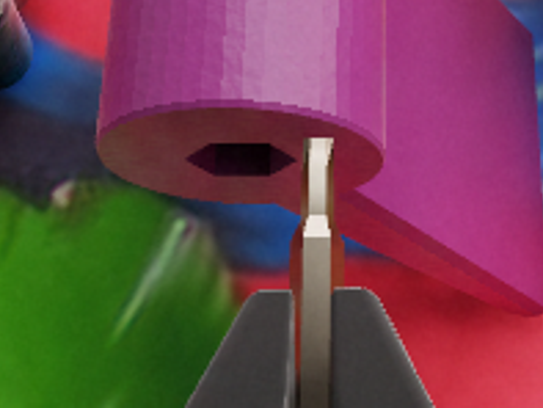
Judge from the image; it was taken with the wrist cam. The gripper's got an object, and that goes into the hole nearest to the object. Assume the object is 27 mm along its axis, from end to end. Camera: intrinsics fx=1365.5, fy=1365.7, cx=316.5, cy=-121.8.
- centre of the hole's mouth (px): (240, 159)
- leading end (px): (318, 139)
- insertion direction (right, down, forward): [0.02, -0.86, 0.51]
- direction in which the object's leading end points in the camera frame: [0.01, -0.87, 0.49]
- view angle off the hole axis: 71 degrees
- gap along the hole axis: 0.6 mm
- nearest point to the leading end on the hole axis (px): (240, 166)
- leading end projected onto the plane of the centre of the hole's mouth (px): (318, 132)
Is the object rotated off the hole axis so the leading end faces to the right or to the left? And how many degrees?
1 degree left
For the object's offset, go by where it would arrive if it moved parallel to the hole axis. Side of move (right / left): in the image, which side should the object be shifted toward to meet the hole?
Left
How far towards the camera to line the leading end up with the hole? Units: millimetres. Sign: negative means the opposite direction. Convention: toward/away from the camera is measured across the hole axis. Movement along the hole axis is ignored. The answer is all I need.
-7.8
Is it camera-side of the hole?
Yes.
